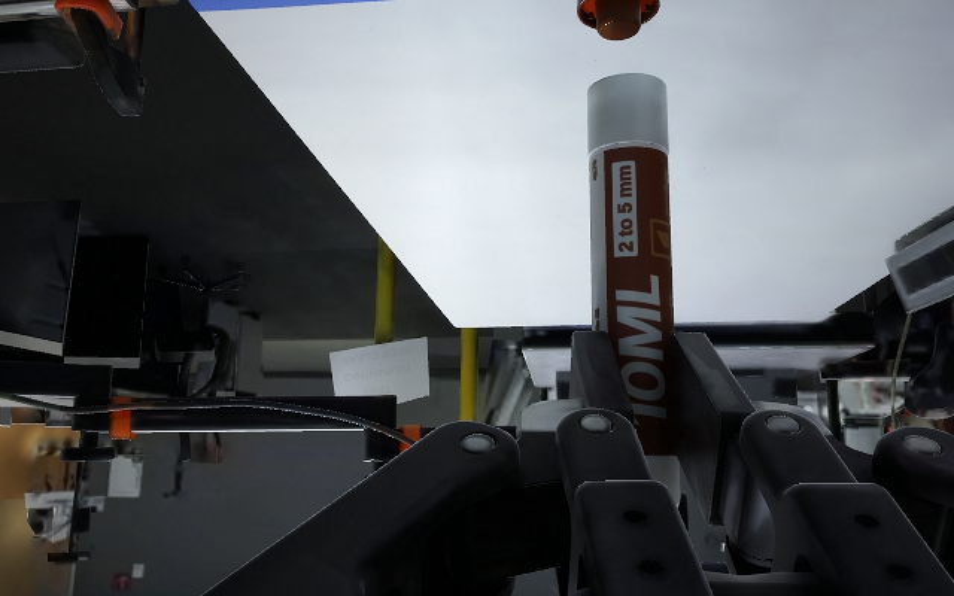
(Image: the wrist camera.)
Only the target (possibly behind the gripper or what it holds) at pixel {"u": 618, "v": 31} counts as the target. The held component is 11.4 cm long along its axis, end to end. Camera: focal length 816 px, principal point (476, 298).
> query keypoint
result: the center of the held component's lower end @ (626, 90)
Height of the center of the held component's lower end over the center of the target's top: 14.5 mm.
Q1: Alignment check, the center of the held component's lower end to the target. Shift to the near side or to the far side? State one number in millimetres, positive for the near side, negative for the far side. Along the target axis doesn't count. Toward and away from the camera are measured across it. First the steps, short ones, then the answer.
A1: Leading end at (626, 90), target at (618, 31)
Gap along the axis ≈ 14.5 mm
Pushed straight on, it lands at (623, 32)
Its miss has a component of 1.5 px to the far side
Scale that way ≈ 2.26 px/mm
Offset = 1.5 / 2.26 = 0.7 mm
Answer: 0.7
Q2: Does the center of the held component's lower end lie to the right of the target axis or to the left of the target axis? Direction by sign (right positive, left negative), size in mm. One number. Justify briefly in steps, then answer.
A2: Leading end at (626, 90), target at (618, 31)
Gap along the axis ≈ 14.5 mm
Pushed straight on, it lands at (623, 32)
Its miss has a component of 5.1 px right
Scale that way ≈ 4.43 px/mm
Offset = 5.1 / 4.43 = 1.2 mm
Answer: 1.2
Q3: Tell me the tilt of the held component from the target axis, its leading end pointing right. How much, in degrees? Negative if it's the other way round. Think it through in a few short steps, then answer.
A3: Leading end at (626, 90)
50 mm back along its center line: (632, 306)
If it were straight, that would be at (635, 306)
The difference has a component of 3.5 px left
At about 4.75 px/mm, that's 3.5 / 4.75 = 0.7 mm
Its rear end leans asin(0.7 / 50) = 1° that way, so its leading end points right
Answer: 1
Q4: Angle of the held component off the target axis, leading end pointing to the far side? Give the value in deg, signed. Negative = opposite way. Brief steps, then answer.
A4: If it were straight, the held component would be seen about 64° from end-on
It's seen about 65° from end-on
Its rear end leans 65 - 64 = 1° to the far side, so its leading end points to the near side
Answer: -1
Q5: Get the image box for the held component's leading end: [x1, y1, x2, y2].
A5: [587, 72, 666, 106]
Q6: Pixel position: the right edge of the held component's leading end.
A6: (666, 87)
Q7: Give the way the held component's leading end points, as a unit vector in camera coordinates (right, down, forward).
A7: [0.01, -0.98, 0.19]
